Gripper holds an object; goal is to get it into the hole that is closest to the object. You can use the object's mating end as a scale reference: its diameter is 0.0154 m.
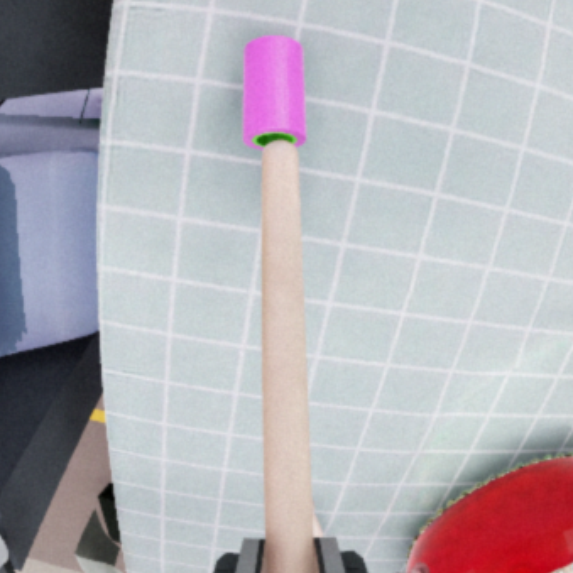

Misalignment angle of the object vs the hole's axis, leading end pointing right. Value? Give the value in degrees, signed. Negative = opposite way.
0.2
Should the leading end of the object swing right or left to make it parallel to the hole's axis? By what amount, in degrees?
0.2 degrees left
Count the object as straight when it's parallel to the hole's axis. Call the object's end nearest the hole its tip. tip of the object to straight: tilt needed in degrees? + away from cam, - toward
-20.5°
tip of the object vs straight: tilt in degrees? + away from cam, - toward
+20.5°
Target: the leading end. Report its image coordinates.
(279, 147)
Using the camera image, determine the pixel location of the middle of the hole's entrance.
(274, 140)
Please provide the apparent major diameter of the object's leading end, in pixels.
31
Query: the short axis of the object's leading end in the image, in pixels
20
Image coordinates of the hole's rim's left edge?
(256, 140)
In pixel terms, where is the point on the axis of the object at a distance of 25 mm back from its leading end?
(280, 195)
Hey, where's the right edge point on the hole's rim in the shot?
(293, 140)
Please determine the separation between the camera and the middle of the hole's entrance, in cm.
20.9 cm
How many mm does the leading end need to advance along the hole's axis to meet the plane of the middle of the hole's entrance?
4.1 mm
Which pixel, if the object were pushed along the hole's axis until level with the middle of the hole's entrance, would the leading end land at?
(279, 138)
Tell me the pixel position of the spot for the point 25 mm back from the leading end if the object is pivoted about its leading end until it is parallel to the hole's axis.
(281, 204)
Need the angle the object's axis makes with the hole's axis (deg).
20.5
